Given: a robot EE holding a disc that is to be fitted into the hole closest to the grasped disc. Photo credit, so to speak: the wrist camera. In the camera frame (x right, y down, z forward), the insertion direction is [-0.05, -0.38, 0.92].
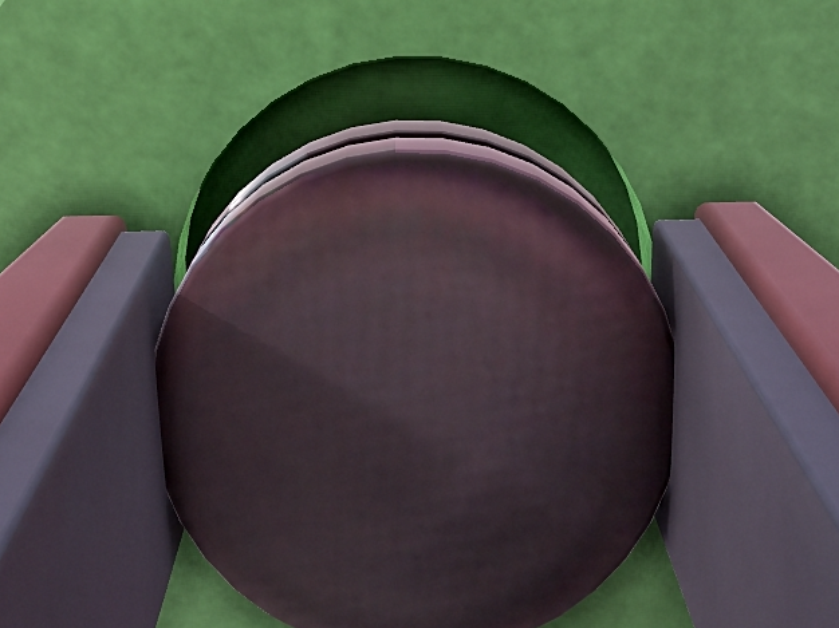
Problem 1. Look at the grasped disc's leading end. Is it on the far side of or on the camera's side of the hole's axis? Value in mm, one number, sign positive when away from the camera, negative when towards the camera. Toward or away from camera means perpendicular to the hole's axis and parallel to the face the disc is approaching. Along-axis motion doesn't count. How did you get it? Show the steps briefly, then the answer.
Leading end at [415, 362], hole at [417, 304]
Gap along the axis ≈ 8.3 mm
Pushed straight in, it lands at [413, 329]
Its miss has a component of 24.5 px away from the camera
Scale that way ≈ 13.19 px/mm
Offset = 24.5 / 13.19 = 1.9 mm
Answer: 1.9
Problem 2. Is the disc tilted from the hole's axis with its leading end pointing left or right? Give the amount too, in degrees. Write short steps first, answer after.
Leading end at [415, 362]
10 mm back along its center line: [417, 406]
If it were straight, that would be at [419, 408]
The difference has a component of 1.8 px left
At about 15.77 px/mm, that's 1.8 / 15.77 = 0.1 mm
Its tail end leans asin(0.1 / 10) = 1° that way, so its leading end points right
Answer: Right, 1°
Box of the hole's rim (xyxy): [173, 56, 655, 526]
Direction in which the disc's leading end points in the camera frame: [-0.04, -0.37, 0.93]
